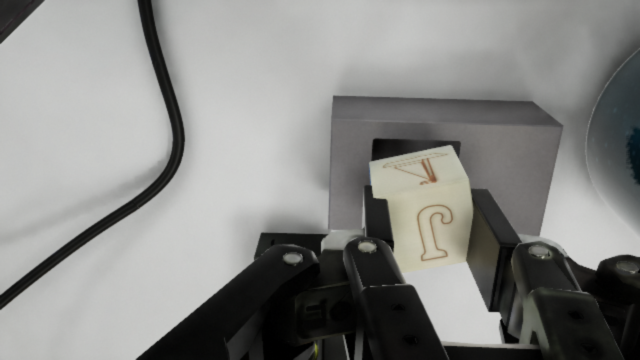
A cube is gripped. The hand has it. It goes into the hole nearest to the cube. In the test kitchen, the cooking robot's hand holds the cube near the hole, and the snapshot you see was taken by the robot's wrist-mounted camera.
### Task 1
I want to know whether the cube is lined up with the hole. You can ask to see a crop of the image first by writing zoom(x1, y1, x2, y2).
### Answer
zoom(330, 50, 510, 230)
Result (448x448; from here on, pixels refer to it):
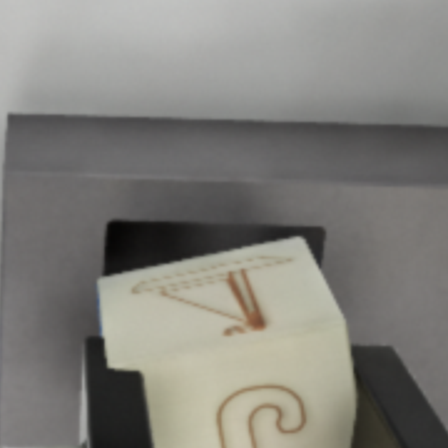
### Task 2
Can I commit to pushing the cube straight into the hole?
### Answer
Not yet. Roll the cube 15° clockwise, as seen from its tail end. Then slide it straight in.
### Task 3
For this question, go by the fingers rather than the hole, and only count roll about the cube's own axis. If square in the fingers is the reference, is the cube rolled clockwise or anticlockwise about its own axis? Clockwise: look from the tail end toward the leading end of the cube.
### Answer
Anticlockwise
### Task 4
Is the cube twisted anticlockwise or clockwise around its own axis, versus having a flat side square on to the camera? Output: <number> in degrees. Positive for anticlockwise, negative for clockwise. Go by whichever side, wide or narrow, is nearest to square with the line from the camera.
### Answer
-4
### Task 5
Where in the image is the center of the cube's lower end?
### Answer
(214, 346)
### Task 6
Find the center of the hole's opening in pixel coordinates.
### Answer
(206, 322)
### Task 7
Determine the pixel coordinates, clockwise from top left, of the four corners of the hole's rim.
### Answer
(106, 219), (326, 226), (300, 419), (94, 411)
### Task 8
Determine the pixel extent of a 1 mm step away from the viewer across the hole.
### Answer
6.0
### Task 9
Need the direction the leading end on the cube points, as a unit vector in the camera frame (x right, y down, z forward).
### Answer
[0.05, -0.42, 0.91]
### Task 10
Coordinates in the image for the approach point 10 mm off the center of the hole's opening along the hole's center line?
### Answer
(214, 350)
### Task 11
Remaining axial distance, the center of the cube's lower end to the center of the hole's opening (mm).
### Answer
8.2 mm
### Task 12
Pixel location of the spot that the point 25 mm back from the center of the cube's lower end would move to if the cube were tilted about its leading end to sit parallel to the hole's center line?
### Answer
(239, 427)
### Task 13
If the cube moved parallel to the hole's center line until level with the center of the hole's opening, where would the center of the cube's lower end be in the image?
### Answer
(207, 323)
